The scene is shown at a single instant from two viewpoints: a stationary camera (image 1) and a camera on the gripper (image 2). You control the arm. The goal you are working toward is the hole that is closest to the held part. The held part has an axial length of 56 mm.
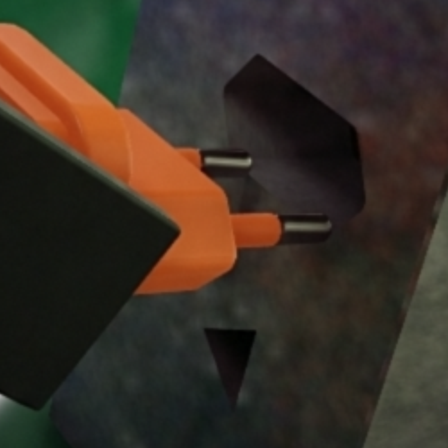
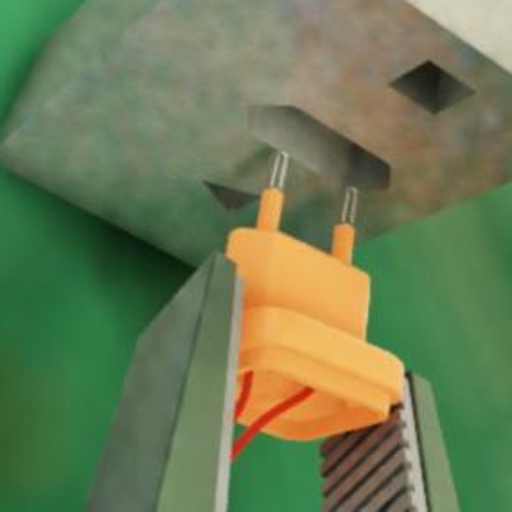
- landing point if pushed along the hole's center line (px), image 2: (317, 166)

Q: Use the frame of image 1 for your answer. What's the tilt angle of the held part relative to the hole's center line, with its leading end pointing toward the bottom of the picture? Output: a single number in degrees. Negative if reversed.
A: 0

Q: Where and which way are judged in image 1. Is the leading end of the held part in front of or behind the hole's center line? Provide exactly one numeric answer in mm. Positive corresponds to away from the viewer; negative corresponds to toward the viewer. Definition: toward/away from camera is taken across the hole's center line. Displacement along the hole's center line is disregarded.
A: -0.6
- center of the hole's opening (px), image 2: (319, 149)
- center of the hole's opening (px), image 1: (289, 143)
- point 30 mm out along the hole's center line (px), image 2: (283, 291)

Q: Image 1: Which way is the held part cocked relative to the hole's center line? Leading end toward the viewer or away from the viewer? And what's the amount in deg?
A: away, 5 deg

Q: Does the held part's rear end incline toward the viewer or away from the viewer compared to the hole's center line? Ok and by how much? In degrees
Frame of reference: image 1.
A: toward, 5 deg
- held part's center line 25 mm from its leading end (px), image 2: (298, 289)
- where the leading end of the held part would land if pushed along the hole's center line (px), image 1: (293, 194)
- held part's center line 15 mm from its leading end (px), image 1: (191, 196)
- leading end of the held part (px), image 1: (284, 194)
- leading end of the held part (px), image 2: (315, 171)
